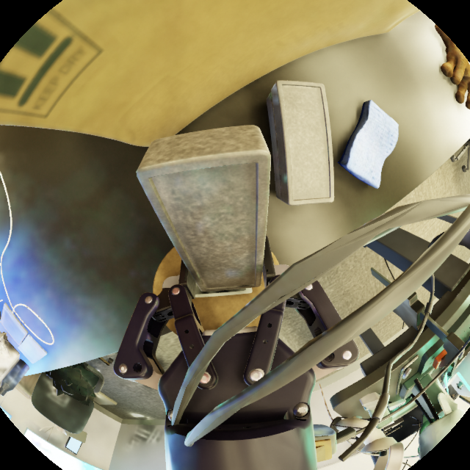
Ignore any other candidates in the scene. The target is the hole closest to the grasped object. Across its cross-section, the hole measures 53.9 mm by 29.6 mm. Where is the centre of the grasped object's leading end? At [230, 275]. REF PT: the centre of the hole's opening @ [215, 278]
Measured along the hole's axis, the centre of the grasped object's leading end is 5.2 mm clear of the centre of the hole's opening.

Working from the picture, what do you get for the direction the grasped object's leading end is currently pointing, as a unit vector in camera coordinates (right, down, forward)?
[0.08, 0.59, 0.81]

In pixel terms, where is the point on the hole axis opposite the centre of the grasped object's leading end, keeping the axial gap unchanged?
[214, 276]

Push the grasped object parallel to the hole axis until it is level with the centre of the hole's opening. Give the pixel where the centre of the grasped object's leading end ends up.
[230, 278]

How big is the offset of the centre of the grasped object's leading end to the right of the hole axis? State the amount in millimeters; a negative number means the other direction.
13.7

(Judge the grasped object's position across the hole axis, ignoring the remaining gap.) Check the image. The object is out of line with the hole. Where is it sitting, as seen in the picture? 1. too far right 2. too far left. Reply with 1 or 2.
1

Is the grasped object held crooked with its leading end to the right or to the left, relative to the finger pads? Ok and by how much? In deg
1° left

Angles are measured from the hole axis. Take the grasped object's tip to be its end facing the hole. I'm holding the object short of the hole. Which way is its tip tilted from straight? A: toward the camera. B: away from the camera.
B

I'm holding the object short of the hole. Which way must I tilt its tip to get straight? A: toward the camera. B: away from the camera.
A

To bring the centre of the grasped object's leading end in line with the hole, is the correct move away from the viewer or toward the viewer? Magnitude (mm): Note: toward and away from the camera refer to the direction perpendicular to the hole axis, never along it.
3.4 mm away

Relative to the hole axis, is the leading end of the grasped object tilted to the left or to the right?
Right

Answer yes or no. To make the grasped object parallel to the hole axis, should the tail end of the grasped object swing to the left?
No
